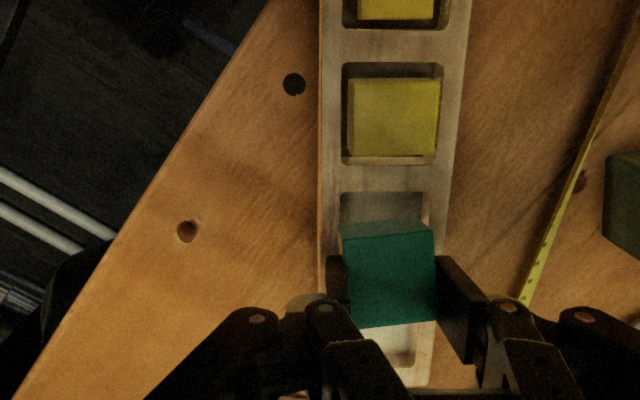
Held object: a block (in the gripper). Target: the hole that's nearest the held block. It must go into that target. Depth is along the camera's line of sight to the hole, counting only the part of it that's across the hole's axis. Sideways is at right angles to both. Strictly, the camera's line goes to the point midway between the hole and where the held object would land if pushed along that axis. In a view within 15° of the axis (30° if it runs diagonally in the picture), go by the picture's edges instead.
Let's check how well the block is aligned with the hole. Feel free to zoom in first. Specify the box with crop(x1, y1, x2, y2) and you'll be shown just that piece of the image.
crop(300, 140, 480, 320)
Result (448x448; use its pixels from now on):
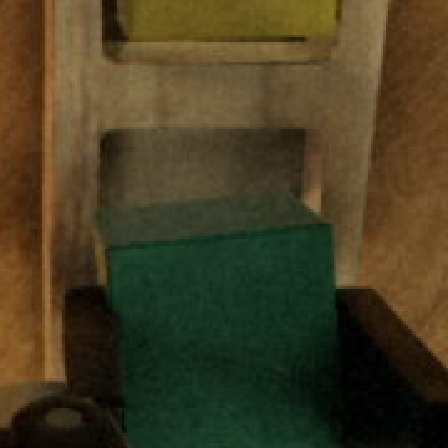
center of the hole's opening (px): [207, 238]
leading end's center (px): [198, 300]
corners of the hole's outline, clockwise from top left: [98, 129], [329, 128], [307, 338], [92, 341]
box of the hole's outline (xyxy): [92, 128, 329, 341]
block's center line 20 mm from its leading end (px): [223, 343]
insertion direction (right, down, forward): [-0.04, -0.35, 0.94]
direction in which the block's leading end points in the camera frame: [-0.04, -0.17, 0.98]
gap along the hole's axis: 11 mm
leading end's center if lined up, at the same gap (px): [219, 267]
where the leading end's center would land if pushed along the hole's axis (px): [188, 269]
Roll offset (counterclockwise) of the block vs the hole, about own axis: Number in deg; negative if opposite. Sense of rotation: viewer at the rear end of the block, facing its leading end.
6
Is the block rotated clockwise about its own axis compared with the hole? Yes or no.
no
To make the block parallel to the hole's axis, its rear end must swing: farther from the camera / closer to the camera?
farther
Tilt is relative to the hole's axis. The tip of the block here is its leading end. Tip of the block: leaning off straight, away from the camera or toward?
Away
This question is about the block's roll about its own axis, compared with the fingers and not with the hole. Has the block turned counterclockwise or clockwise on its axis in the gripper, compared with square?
counterclockwise
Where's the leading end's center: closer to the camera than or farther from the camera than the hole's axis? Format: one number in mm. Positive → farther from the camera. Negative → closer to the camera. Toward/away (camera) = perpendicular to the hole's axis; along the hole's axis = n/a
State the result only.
4
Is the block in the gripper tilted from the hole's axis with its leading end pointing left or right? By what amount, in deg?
left, 4°
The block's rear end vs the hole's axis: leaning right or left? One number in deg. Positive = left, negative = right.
-4
